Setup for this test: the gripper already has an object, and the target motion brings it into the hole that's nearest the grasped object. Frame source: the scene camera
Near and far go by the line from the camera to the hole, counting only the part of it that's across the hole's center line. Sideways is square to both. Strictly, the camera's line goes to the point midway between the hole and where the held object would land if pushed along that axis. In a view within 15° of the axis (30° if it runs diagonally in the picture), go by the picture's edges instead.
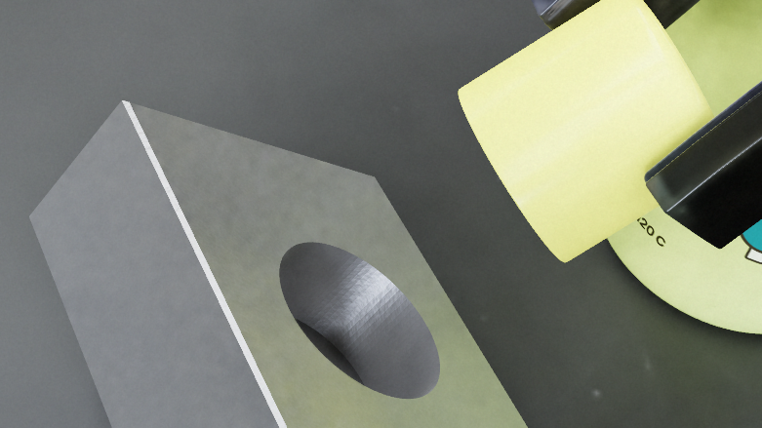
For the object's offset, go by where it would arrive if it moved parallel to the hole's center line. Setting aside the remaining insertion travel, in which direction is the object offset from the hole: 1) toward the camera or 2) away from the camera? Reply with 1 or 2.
2
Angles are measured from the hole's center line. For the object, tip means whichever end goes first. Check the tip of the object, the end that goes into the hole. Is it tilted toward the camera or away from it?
Toward the camera
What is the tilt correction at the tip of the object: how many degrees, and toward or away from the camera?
9° away from the camera
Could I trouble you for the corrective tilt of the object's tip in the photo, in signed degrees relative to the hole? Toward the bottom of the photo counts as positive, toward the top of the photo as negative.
+12°
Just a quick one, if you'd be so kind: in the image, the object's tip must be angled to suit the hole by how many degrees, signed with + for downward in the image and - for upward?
+12°
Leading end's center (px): (513, 176)
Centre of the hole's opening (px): (364, 317)
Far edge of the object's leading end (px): (519, 166)
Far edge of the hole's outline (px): (396, 286)
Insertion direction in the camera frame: [-0.71, 0.64, 0.30]
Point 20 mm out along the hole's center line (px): (446, 238)
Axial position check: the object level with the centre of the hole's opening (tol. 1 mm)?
No
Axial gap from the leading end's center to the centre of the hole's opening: 34.3 mm
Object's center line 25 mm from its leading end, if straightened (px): (633, 61)
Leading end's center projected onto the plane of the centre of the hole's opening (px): (370, 316)
